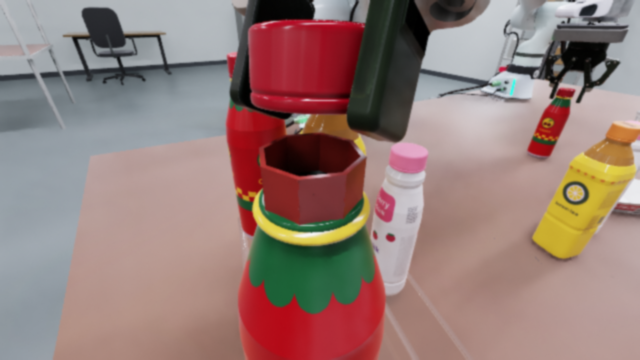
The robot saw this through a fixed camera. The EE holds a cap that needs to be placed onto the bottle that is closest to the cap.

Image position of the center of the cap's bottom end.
(317, 105)
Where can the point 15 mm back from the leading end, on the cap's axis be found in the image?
(318, 46)
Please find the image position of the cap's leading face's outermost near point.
(318, 115)
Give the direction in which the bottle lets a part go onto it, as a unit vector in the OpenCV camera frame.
[-0.01, 0.86, 0.51]
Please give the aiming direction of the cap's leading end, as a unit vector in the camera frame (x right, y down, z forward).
[-0.03, 0.93, 0.37]
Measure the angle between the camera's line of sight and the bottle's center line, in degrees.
65°
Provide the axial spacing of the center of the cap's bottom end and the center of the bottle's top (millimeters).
11.2 mm
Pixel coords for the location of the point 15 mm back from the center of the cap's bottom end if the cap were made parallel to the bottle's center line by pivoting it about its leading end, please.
(317, 46)
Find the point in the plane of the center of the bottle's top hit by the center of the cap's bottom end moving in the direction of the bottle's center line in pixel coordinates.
(317, 142)
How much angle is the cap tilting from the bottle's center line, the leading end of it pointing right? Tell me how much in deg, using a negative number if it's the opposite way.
-1
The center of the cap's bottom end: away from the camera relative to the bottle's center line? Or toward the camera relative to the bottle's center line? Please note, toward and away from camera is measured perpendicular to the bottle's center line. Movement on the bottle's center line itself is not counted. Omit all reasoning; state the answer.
Away
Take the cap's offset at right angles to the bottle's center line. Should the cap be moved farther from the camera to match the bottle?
No
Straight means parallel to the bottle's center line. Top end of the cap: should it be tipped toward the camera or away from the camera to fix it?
toward
